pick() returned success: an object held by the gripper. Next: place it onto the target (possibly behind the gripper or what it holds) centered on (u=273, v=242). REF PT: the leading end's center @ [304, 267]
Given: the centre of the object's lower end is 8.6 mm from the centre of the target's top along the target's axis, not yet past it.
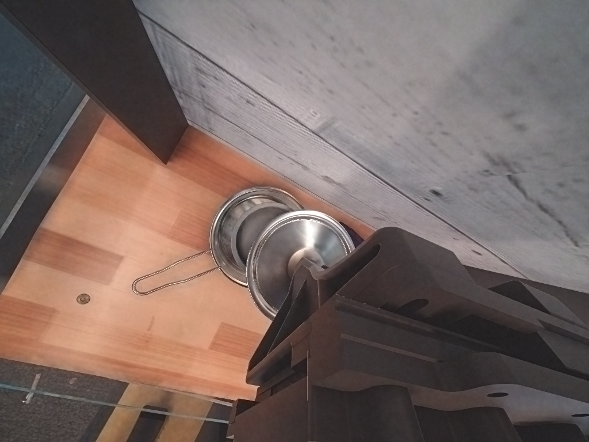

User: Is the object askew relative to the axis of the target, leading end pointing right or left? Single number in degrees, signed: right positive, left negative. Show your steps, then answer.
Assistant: Leading end at [304, 267]
10 mm back along its center line: [308, 269]
If it were straight, that would be at [309, 270]
The difference has a component of 0.4 px left
At about 1.19 px/mm, that's 0.4 / 1.19 = 0.3 mm
Its rear end leans asin(0.3 / 10) = 2° that way, so its leading end points right
=> 2
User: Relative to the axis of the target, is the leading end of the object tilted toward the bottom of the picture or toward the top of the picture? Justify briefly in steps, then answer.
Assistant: Leading end at [304, 267]
10 mm back along its center line: [308, 269]
If it were straight, that would be at [309, 270]
The difference has a component of 1.1 px toward the top of the picture
At about 1.25 px/mm, that's 1.1 / 1.25 = 0.9 mm
Its rear end leans asin(0.9 / 10) = 5° that way, so its leading end points toward the bottom of the picture
=> down
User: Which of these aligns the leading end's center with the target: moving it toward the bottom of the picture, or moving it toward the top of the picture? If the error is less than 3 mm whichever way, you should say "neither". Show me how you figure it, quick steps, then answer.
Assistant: Leading end at [304, 267], target at [273, 242]
Gap along the axis ≈ 8.6 mm
Pushed straight on, it lands at [301, 264]
Its miss has a component of 23.9 px toward the bottom of the picture
Scale that way ≈ 1.16 px/mm
Offset = 23.9 / 1.16 = 20.6 mm
=> up
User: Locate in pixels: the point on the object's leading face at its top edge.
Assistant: [303, 217]
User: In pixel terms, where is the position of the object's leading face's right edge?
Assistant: [349, 263]
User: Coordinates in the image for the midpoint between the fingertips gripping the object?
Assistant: [309, 265]
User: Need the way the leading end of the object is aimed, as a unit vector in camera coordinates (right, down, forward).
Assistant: [-0.26, 0.04, 0.96]
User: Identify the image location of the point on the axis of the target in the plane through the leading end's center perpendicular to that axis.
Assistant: [275, 244]
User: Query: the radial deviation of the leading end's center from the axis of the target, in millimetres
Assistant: 32.3 mm
